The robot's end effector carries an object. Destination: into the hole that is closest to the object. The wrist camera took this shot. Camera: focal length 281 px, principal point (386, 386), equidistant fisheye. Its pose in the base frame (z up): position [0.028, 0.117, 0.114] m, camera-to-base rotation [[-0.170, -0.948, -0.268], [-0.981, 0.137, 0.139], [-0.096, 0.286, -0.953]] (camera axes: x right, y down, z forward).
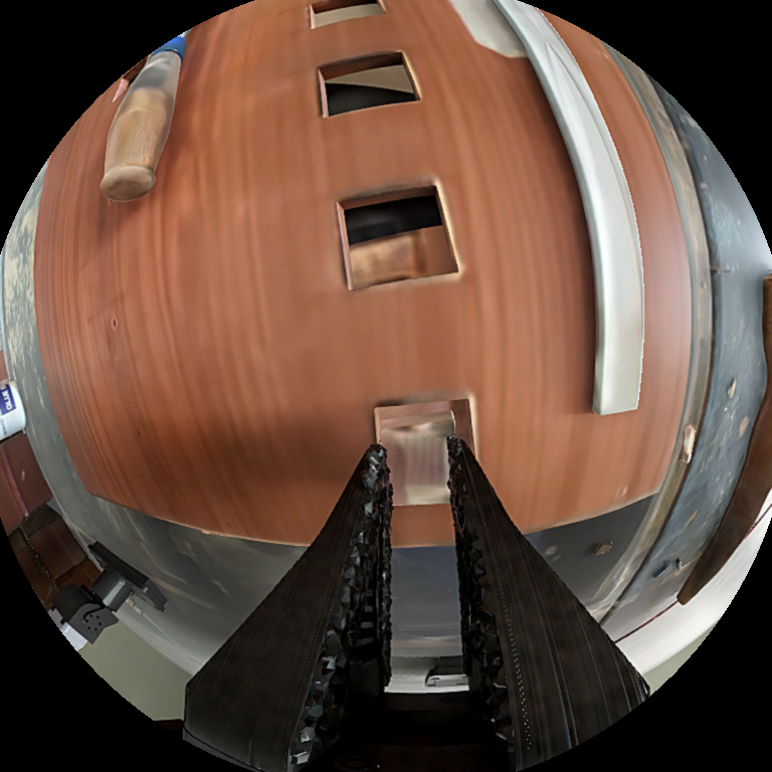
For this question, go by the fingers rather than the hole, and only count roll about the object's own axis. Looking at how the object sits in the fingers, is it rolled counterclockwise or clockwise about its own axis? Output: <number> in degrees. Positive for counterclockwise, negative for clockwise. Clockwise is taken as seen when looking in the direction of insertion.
-1
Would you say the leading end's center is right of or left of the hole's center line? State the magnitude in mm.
Left, 2.1 mm
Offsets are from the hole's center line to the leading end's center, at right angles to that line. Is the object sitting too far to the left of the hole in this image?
Yes
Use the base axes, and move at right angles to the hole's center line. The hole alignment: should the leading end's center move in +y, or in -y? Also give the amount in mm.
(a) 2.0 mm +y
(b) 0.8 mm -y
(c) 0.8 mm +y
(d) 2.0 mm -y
d
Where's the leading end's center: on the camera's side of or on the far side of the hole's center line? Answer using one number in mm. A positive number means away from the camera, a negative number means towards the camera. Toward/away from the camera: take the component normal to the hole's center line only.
-1.0
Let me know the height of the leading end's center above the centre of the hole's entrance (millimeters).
11.5 mm
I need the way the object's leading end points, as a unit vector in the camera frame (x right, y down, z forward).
[0.09, -0.42, 0.90]
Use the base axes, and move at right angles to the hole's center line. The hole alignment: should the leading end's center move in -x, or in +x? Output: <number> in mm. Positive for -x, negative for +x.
1.2
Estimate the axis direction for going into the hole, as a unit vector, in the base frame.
[0.00, 0.00, -1.00]
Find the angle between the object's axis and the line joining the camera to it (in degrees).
40°
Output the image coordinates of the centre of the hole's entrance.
(424, 442)
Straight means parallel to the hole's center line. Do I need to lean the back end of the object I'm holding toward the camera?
Yes.
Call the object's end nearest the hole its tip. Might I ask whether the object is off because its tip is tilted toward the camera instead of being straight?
Yes
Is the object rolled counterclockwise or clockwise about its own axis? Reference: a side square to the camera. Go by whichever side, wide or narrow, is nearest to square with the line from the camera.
Counterclockwise
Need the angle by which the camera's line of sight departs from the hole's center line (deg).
28°
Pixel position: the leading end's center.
(418, 457)
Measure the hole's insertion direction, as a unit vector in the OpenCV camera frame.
[0.10, -0.29, 0.95]
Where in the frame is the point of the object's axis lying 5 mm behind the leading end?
(418, 467)
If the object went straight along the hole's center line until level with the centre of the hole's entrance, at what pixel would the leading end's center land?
(418, 440)
